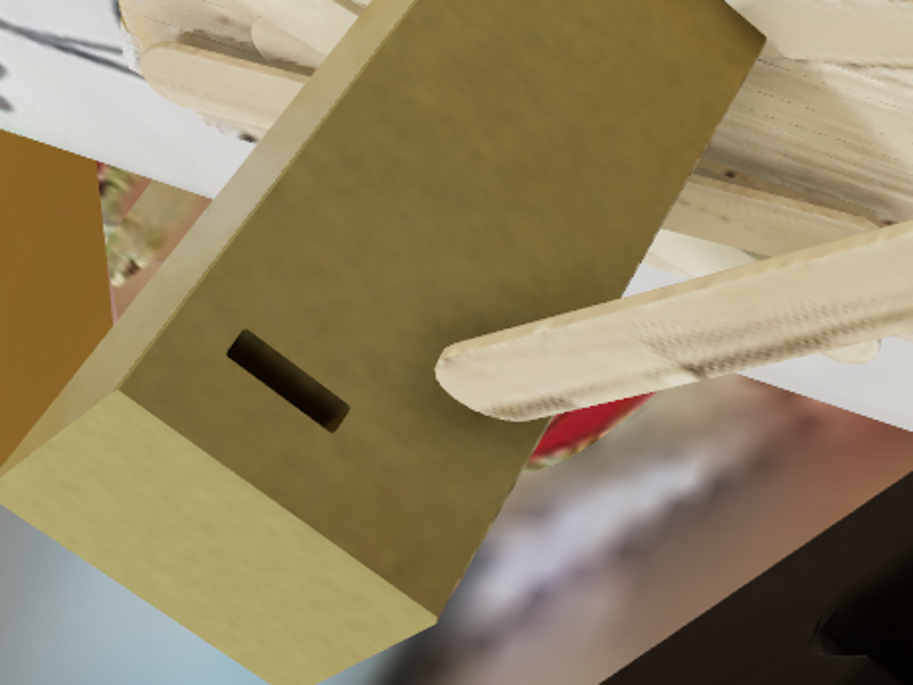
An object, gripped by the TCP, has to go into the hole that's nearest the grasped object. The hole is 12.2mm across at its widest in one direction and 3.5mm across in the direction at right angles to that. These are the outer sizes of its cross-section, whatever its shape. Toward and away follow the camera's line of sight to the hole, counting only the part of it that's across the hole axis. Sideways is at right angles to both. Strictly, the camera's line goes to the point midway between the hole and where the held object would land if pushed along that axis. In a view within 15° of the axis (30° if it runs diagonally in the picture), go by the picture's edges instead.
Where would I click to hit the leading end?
(457, 391)

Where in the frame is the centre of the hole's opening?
(289, 381)

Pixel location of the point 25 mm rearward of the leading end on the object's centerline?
(642, 344)

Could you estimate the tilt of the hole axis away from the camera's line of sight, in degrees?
33

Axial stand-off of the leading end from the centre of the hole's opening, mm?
11.5 mm

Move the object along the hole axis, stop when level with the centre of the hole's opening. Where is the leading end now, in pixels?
(394, 430)

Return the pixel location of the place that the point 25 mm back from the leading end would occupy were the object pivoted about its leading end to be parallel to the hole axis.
(611, 295)

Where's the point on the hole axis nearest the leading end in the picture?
(350, 339)

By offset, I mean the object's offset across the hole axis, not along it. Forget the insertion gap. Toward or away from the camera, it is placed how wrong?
Too far away from the camera

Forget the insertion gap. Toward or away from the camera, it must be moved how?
Toward the camera

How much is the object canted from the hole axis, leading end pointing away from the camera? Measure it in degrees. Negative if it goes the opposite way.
0

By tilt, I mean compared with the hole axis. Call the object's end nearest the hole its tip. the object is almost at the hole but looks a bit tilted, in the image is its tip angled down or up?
its tip is angled up.

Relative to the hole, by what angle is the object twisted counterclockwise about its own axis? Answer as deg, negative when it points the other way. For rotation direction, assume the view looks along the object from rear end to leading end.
8
